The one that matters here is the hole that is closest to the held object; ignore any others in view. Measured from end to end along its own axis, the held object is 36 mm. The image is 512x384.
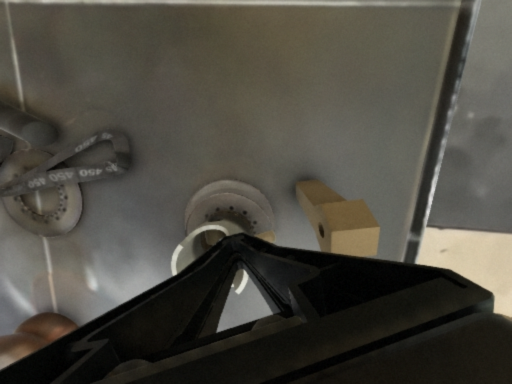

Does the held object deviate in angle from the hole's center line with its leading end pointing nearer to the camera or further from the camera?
further

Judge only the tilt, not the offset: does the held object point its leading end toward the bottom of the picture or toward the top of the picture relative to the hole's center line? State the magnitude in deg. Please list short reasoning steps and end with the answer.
Leading end at (274, 235)
10 mm back along its center line: (258, 241)
If it were straight, that would be at (257, 237)
The difference has a component of 3.5 px toward the bottom of the picture
At about 1.77 px/mm, that's 3.5 / 1.77 = 2.0 mm
Its rear end leans asin(2.0 / 10) = 12° that way, so its leading end points toward the top of the picture
Answer: 12 degrees up
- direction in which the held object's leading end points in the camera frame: [0.95, -0.24, 0.21]
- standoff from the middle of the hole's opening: 27.6 mm
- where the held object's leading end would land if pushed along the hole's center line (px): (321, 230)
